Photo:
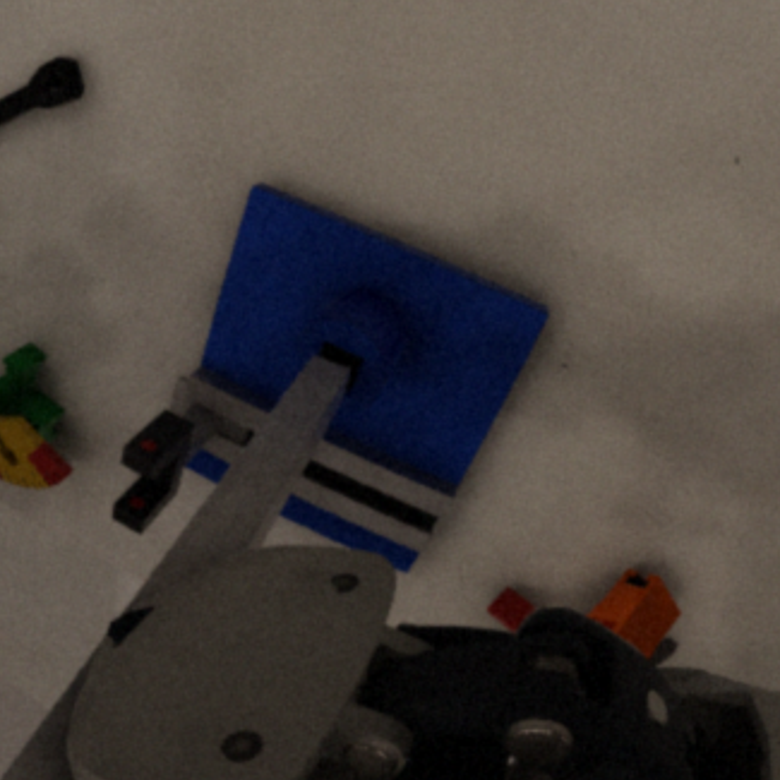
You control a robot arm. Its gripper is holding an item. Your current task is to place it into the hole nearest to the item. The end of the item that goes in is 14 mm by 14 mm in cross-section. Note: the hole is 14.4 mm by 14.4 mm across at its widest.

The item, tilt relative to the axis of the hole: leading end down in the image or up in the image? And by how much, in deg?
0°
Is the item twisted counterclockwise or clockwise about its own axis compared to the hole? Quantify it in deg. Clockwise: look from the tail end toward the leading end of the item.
5° counterclockwise
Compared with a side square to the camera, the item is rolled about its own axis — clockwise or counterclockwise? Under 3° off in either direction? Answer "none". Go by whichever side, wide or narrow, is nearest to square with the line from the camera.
Counterclockwise
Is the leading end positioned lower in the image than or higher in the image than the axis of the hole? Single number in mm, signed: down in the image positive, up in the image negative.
0
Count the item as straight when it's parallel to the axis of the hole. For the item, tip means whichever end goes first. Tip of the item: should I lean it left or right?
Right.
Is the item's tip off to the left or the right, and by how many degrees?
The left, 2°
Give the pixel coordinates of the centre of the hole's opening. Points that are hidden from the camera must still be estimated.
(336, 368)
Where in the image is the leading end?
(327, 378)
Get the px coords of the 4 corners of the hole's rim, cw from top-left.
(324, 341), (363, 359), (348, 394), (311, 376)
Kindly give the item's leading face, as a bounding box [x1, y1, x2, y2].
[304, 354, 351, 402]
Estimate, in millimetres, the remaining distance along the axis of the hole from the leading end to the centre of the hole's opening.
10 mm
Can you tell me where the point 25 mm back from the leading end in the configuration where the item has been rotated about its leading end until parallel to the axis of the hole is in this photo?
(303, 411)
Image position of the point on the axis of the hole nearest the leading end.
(328, 379)
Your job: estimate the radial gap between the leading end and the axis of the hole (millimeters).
0
